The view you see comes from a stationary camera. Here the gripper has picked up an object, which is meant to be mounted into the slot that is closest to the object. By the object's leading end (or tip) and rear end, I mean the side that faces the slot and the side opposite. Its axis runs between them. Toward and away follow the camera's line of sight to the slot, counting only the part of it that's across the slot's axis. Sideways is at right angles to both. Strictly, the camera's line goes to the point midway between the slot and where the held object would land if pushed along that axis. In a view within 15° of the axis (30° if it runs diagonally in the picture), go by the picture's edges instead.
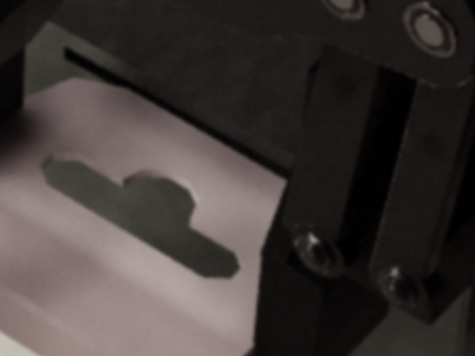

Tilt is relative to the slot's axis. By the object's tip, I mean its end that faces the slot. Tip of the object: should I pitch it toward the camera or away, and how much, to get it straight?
Away, 2°
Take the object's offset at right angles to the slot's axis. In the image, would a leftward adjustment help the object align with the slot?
Yes
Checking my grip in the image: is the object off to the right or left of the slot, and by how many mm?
Right, 0.8 mm
